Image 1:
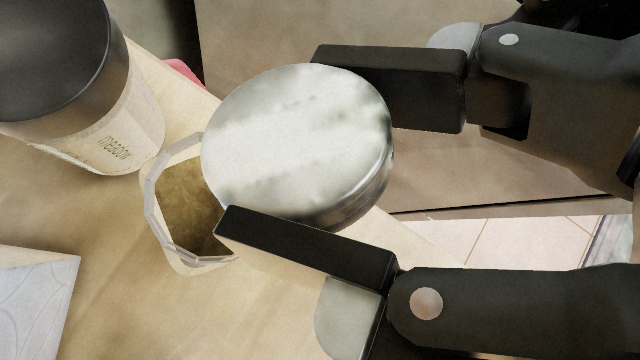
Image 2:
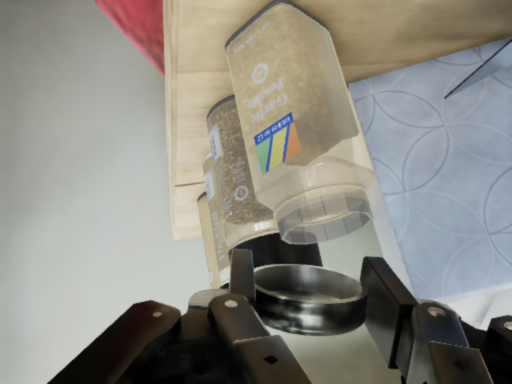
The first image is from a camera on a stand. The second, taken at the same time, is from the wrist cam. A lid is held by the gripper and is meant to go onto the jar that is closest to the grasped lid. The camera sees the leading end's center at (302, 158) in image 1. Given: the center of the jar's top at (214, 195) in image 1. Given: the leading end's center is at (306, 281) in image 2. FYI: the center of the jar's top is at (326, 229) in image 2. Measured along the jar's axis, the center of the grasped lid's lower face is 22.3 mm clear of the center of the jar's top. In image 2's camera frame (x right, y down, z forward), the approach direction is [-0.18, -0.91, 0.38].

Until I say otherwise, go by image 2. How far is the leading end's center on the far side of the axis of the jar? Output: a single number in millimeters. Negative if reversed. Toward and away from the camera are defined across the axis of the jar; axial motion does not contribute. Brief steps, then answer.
Leading end at (306, 281), jar at (326, 229)
Gap along the axis ≈ 22.3 mm
Pushed straight on, it lands at (293, 222)
Its miss has a component of 13.9 px toward the camera
Scale that way ≈ 0.74 px/mm
Offset = 13.9 / 0.74 = 18.8 mm
Answer: -18.8

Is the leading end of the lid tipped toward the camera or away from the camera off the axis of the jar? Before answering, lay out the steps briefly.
If it were straight, the lid would be seen about 80° from end-on
It's seen about 107° from end-on
Its back end leans 107 - 80 = 27° away from the camera, so its leading end points toward the camera
Answer: Toward

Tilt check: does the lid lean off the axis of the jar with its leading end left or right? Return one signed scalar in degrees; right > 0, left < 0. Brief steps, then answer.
Leading end at (306, 281)
10 mm back along its center line: (303, 307)
If it were straight, that would be at (312, 309)
The difference has a component of 9.0 px left
At about 2.83 px/mm, that's 9.0 / 2.83 = 3.2 mm
Its back end leans asin(3.2 / 10) = 19° that way, so its leading end points right
Answer: 19

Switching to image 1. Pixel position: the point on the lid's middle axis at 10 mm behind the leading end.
(293, 133)

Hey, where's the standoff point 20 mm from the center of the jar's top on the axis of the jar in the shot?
(212, 189)

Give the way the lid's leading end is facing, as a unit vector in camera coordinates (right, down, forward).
[0.16, 0.51, 0.84]

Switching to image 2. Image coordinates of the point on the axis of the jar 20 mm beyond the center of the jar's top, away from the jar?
(339, 276)

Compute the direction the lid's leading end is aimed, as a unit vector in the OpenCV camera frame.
[0.08, -0.99, -0.12]

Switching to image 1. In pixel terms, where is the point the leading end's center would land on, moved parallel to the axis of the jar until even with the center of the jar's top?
(288, 171)

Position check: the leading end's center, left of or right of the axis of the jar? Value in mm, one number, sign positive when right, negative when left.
21.1

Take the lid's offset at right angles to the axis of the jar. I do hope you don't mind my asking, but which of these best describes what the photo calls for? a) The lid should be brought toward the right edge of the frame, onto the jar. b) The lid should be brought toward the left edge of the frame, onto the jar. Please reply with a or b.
b
